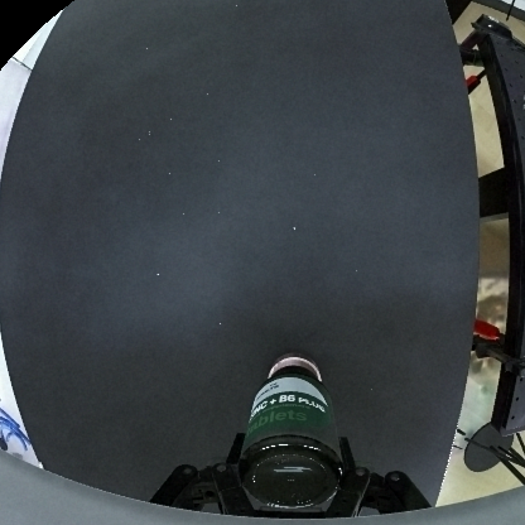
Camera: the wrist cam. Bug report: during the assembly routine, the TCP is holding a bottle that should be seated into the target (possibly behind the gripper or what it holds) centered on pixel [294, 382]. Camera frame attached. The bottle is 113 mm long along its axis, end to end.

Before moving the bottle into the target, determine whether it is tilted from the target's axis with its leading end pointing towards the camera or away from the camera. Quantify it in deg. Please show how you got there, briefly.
If it were straight, the bottle would be seen about 23° from end-on
It's seen about 29° from end-on
Its tail end leans 29 - 23 = 6° away from the camera, so its leading end points towards the camera
Final answer: Towards, 6°
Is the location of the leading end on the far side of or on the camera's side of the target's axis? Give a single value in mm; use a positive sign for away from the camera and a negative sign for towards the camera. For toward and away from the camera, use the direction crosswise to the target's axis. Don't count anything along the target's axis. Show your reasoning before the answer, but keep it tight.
Leading end at (293, 388), target at (294, 382)
Gap along the axis ≈ 25.0 mm
Pushed straight in, it lands at (294, 378)
Its miss has a component of 4.0 px towards the camera
Scale that way ≈ 0.93 px/mm
Offset = 4.0 / 0.93 = 4.3 mm
Final answer: -4.3
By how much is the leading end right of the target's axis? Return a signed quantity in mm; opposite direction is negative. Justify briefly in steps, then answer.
Leading end at (293, 388), target at (294, 382)
Gap along the axis ≈ 25.0 mm
Pushed straight in, it lands at (294, 378)
Its miss has a component of 0.4 px left
Scale that way ≈ 1.0 px/mm
Offset = 0.4 / 1.0 = 0.4 mm
Final answer: -0.4
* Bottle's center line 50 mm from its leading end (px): (292, 420)
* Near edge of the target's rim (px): (294, 359)
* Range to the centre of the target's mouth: 29.1 cm
